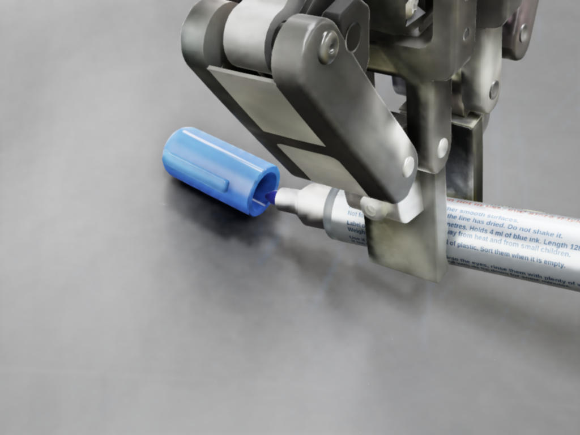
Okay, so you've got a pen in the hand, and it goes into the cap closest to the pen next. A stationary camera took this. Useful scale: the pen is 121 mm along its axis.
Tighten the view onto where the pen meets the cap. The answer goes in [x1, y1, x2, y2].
[240, 140, 350, 250]
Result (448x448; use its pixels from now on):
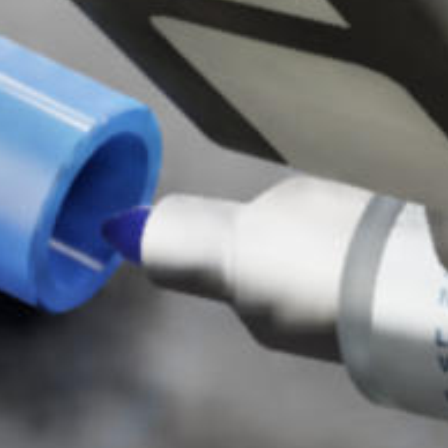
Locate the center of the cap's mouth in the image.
(99, 210)
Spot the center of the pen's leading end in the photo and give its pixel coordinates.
(104, 228)
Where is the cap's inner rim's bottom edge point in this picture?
(61, 288)
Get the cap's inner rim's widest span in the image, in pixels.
171 px
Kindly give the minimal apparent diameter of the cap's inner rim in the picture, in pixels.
72 px
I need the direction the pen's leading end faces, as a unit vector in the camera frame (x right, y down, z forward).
[-0.81, -0.16, 0.57]
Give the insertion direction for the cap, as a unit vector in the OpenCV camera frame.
[-0.83, -0.41, 0.39]
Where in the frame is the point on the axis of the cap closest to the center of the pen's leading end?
(116, 218)
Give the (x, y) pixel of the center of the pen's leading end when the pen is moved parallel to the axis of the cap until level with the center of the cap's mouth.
(86, 220)
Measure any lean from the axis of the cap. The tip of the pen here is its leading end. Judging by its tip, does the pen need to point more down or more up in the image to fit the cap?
up
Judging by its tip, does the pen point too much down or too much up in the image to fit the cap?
down
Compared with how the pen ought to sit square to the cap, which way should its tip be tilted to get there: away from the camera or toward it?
Toward it
